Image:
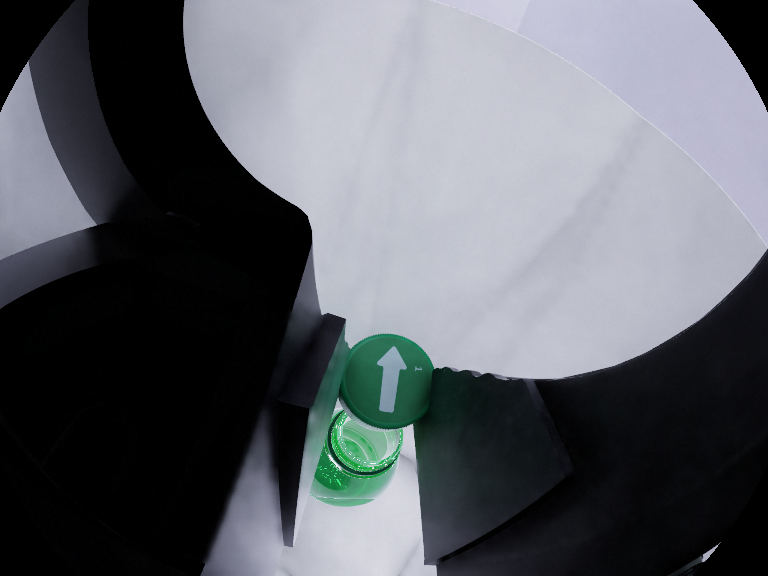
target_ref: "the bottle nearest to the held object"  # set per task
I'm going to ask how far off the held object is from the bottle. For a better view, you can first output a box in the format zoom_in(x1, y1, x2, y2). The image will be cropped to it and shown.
zoom_in(280, 310, 480, 510)
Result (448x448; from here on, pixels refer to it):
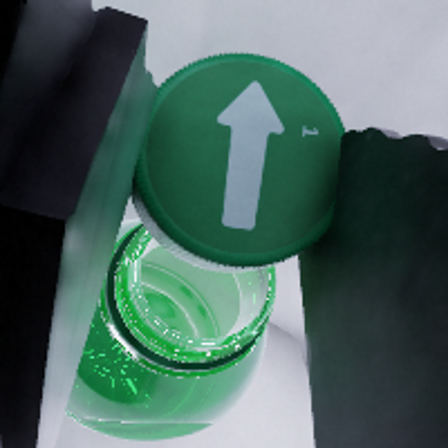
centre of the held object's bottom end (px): [229, 172]
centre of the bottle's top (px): [205, 275]
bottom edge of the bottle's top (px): [204, 348]
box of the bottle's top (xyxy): [130, 207, 277, 347]
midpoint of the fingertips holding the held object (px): [247, 98]
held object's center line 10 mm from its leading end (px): [243, 158]
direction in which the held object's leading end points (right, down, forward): [-0.19, 0.49, 0.85]
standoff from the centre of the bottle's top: 0.0188 m
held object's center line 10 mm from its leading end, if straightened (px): [248, 144]
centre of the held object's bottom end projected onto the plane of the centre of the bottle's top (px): [201, 211]

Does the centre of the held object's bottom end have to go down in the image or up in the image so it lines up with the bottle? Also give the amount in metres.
down, 0.0115 m

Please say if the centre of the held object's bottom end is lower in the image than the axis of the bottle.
no

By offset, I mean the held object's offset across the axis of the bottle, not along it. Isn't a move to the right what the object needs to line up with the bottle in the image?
Yes

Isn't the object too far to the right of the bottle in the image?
No

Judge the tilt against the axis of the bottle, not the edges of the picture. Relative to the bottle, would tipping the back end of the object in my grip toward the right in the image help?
Yes

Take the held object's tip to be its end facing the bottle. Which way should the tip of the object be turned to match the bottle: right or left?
Left

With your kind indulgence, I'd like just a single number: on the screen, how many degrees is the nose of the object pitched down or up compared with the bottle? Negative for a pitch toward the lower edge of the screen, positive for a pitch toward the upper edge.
+12°

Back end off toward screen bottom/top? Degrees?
Toward screen bottom, 12°
